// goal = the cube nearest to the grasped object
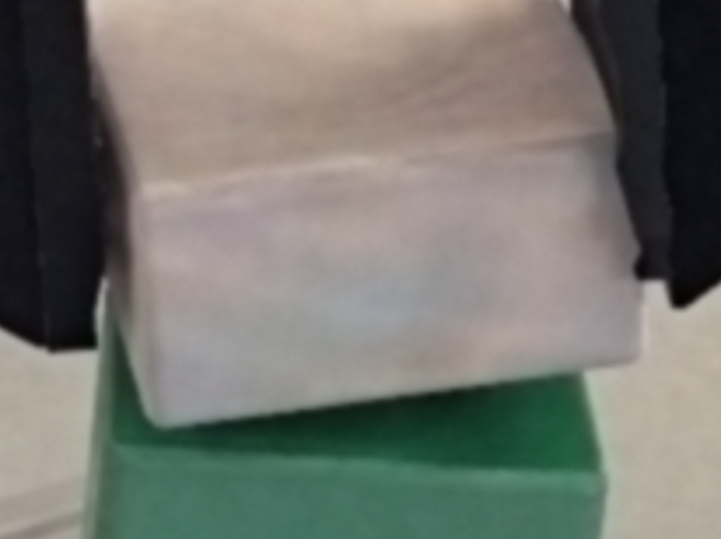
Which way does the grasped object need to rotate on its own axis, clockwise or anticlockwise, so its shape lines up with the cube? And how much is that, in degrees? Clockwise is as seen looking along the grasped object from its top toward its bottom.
Clockwise, 8°

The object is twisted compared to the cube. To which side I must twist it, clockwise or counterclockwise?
Clockwise

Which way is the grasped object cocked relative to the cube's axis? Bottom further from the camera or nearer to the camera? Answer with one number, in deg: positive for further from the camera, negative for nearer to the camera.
7

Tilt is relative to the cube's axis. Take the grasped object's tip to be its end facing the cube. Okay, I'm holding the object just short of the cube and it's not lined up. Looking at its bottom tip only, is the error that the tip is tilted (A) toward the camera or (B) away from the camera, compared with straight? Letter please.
B
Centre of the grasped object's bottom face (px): [353, 286]
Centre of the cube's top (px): [348, 362]
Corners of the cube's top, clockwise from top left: [105, 256], [570, 289], [615, 480], [101, 443]
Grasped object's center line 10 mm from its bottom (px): [343, 135]
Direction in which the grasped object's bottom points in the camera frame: [0.08, 0.92, 0.38]
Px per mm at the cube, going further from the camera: 6.2
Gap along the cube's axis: 4.9 mm
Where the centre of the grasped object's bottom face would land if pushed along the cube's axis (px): [346, 361]
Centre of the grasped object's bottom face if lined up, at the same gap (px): [355, 287]
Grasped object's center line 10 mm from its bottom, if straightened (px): [368, 129]
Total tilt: 11°
